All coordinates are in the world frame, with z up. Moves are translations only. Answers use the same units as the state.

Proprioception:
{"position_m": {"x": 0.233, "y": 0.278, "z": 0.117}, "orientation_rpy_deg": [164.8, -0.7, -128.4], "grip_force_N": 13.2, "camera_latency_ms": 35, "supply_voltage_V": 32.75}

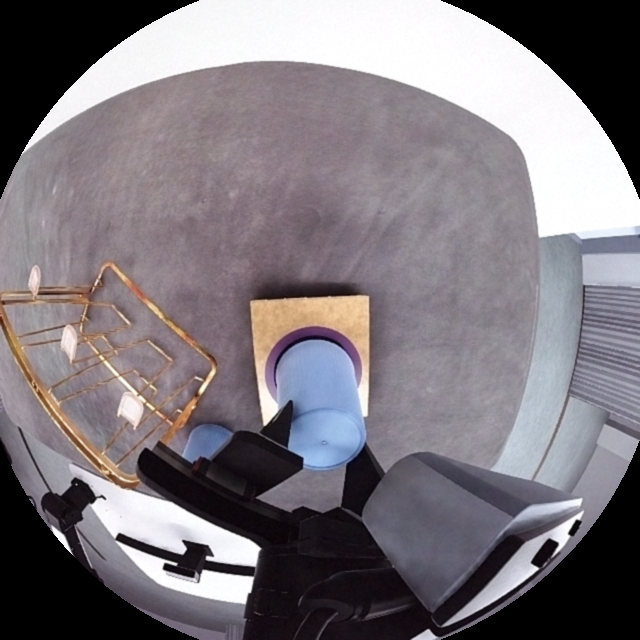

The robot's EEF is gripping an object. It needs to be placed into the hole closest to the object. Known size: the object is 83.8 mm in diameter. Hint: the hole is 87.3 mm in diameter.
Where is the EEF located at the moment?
{"x": 0.233, "y": 0.278, "z": 0.117}
